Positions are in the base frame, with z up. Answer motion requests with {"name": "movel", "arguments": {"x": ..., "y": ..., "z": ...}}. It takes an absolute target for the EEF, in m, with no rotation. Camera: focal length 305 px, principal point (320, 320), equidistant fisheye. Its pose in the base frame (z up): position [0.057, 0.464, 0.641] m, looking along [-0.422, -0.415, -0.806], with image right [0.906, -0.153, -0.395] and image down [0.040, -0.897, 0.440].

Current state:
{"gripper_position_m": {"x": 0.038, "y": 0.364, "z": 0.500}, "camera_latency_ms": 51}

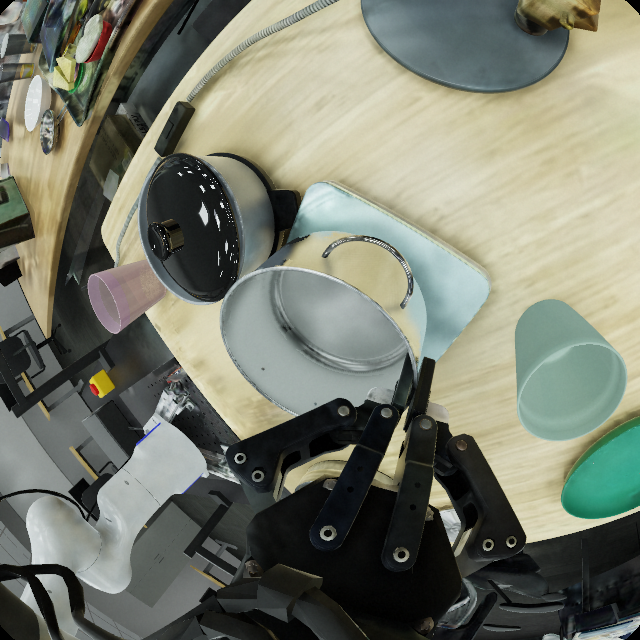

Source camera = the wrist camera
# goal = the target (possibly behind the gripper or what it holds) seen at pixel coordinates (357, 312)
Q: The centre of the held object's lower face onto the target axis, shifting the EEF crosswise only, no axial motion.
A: {"name": "movel", "arguments": {"x": 0.039, "y": 0.350, "z": 0.500}}
